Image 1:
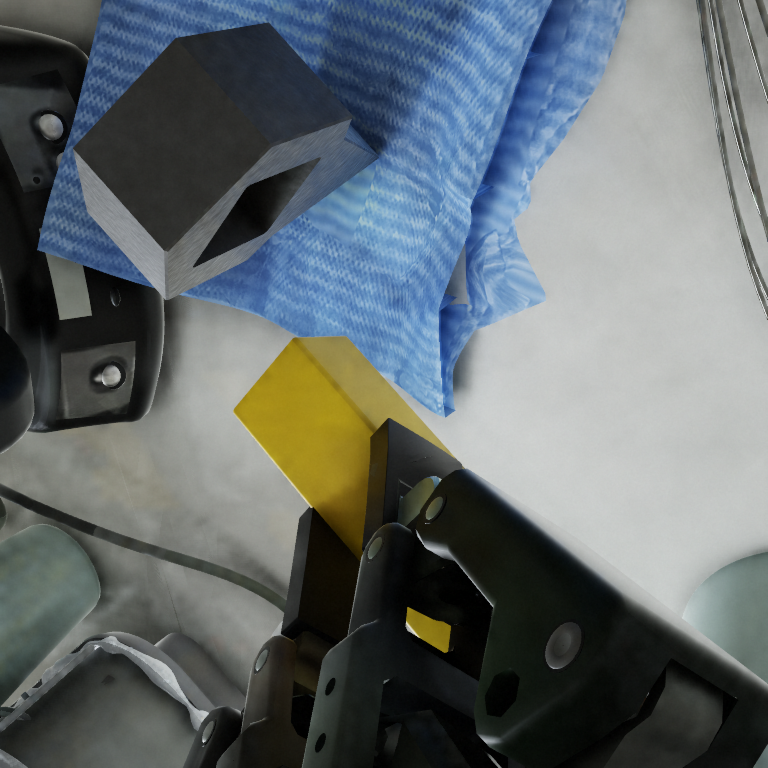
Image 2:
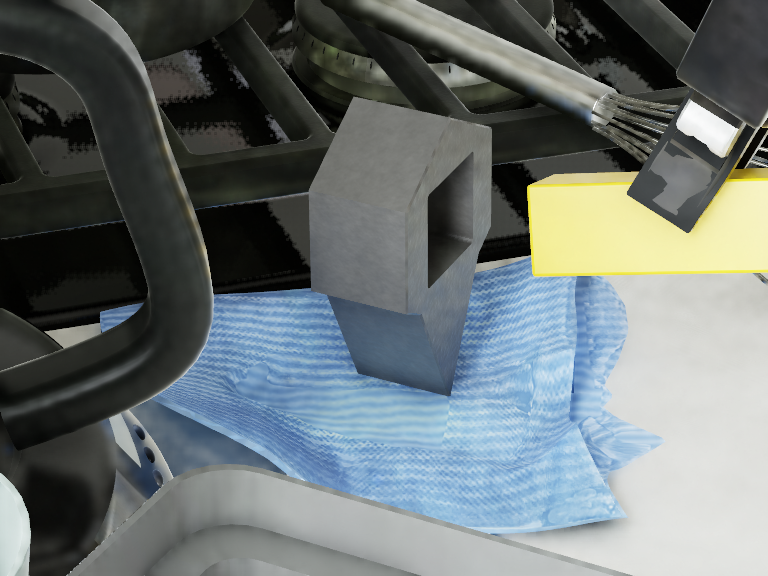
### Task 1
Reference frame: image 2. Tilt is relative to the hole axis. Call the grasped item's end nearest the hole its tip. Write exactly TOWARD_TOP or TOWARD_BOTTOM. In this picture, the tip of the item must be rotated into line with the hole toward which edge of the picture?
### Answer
TOWARD_TOP
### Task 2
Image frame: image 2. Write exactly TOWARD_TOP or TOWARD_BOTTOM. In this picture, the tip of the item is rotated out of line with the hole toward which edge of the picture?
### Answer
TOWARD_BOTTOM
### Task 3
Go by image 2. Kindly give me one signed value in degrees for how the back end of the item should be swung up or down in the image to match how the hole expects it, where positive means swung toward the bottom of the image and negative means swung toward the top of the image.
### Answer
+14°
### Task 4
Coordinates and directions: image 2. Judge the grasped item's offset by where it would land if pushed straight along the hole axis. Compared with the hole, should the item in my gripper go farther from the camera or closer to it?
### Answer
It should go farther from the camera.
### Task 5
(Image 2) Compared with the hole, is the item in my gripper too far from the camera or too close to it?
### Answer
It's too close to the camera.
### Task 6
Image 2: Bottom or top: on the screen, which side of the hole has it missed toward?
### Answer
top
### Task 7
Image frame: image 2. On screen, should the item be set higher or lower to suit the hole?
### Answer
lower
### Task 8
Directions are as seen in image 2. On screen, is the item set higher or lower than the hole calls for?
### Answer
higher
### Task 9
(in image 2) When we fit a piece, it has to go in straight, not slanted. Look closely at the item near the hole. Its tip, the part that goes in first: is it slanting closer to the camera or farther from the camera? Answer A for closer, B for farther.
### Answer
A
